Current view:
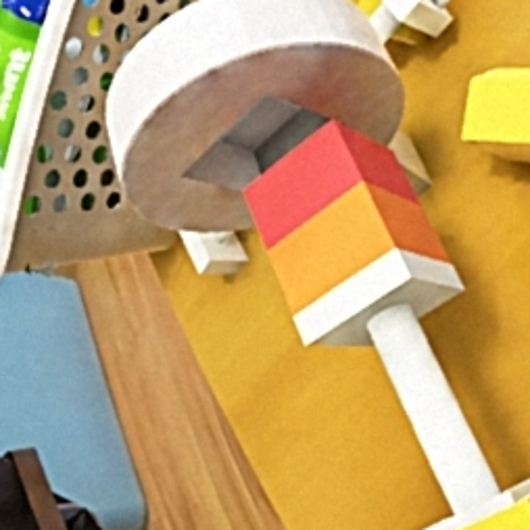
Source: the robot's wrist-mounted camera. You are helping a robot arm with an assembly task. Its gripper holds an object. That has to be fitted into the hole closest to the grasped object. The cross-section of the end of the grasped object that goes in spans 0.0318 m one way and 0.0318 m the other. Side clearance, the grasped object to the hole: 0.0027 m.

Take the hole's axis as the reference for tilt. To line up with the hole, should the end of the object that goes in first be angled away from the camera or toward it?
away
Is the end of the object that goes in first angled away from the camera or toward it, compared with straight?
toward
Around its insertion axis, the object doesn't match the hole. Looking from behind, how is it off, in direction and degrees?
Clockwise by 5°
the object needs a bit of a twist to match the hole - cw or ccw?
ccw
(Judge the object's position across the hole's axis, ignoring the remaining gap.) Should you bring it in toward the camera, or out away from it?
Out away from it
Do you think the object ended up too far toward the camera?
Yes
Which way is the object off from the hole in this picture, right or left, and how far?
Right, 11.8 mm
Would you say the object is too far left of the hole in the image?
No
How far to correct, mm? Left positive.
11.8 mm
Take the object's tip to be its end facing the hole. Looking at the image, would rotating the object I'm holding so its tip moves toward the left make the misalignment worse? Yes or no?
Yes
